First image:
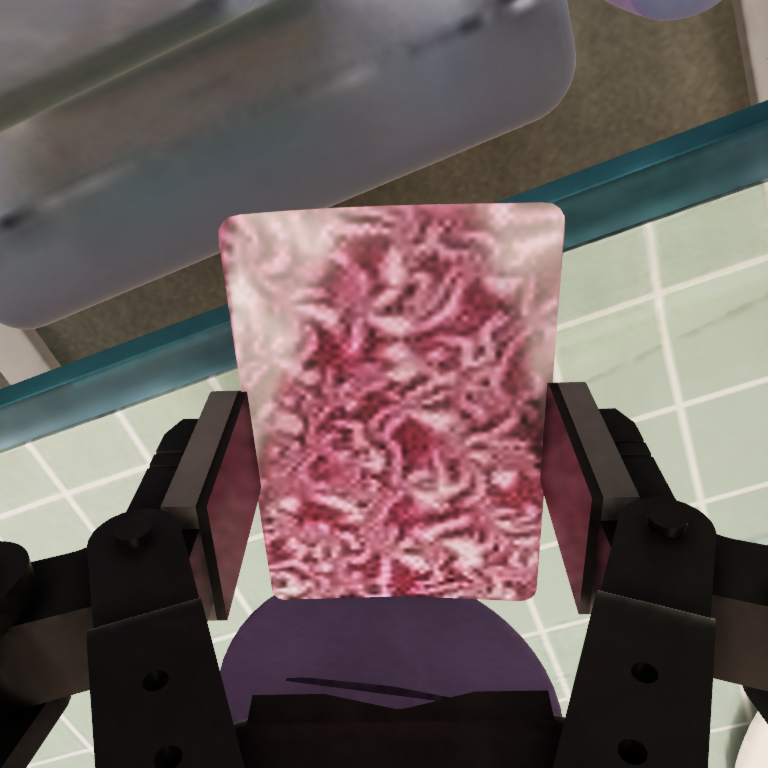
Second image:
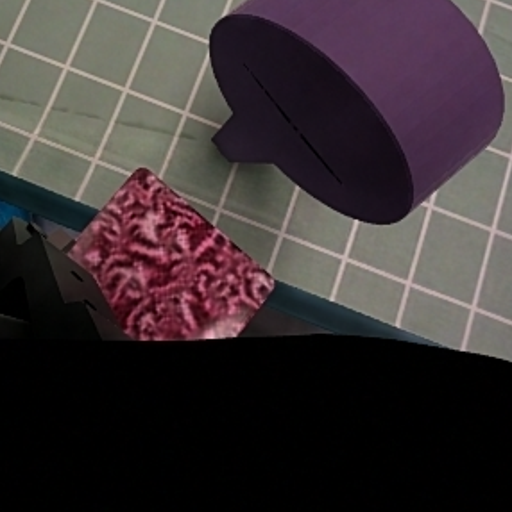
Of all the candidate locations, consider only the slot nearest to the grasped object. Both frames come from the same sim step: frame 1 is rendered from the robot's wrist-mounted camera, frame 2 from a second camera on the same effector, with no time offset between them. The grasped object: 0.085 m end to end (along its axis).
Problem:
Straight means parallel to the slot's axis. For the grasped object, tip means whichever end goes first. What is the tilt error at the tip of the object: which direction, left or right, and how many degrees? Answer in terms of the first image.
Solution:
Right, 11.3°
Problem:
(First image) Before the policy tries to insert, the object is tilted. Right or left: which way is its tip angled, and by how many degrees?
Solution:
Right, 11.3 degrees
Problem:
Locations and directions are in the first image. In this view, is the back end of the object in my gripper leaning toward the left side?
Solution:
Yes
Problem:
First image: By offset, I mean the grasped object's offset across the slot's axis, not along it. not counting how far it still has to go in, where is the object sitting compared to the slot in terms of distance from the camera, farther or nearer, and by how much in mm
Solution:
nearer, 15 mm
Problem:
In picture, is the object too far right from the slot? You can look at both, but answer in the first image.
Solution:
No
